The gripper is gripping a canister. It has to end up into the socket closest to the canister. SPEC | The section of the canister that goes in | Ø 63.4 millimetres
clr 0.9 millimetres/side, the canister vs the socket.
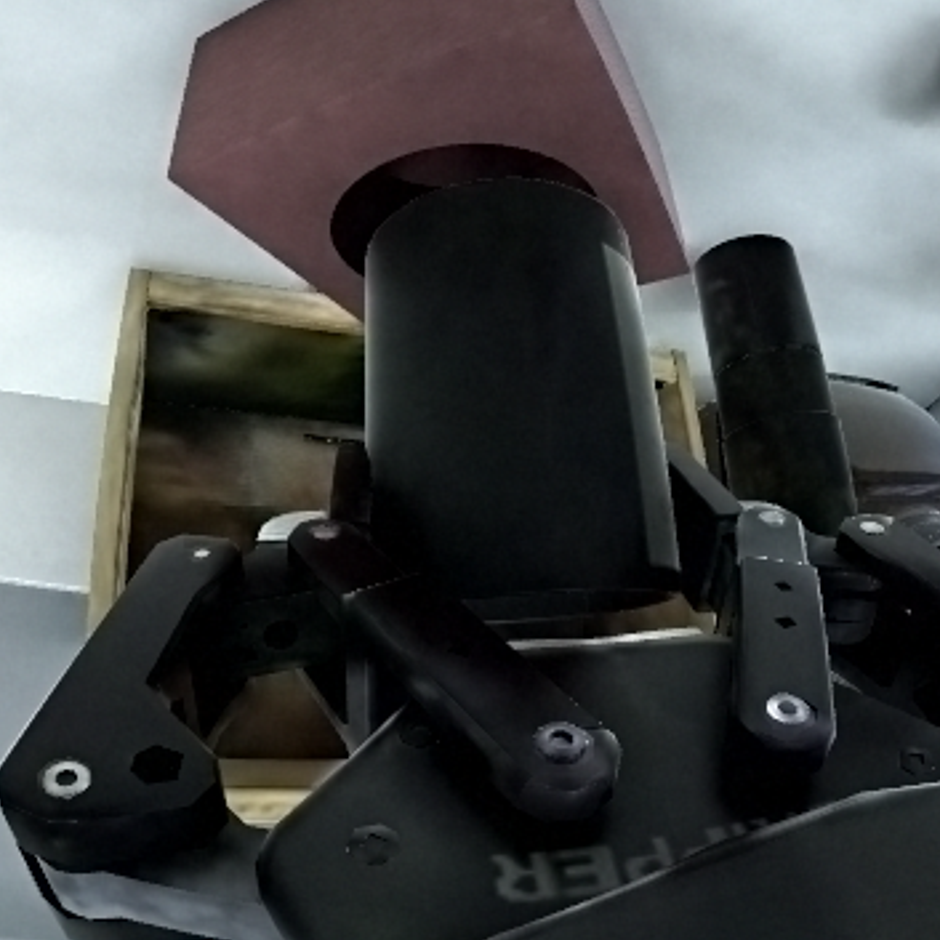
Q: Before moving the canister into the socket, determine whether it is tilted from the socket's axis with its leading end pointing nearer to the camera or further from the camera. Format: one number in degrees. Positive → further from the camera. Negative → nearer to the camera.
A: -1

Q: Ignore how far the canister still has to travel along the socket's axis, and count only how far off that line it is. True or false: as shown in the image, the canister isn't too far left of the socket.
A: True

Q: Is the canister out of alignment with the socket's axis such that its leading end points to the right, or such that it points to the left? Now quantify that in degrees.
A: 0 degrees

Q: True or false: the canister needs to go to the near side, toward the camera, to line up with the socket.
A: True

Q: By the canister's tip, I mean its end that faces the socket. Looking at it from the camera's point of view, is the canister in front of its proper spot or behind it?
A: behind
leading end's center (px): (496, 252)
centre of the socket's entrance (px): (467, 232)
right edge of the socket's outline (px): (602, 223)
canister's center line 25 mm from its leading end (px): (505, 347)
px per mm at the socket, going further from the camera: 2.3
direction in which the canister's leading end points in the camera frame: [-0.02, -0.92, 0.39]
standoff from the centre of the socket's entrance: 4.1 mm
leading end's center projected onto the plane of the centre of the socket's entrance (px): (495, 238)
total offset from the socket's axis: 7.5 mm
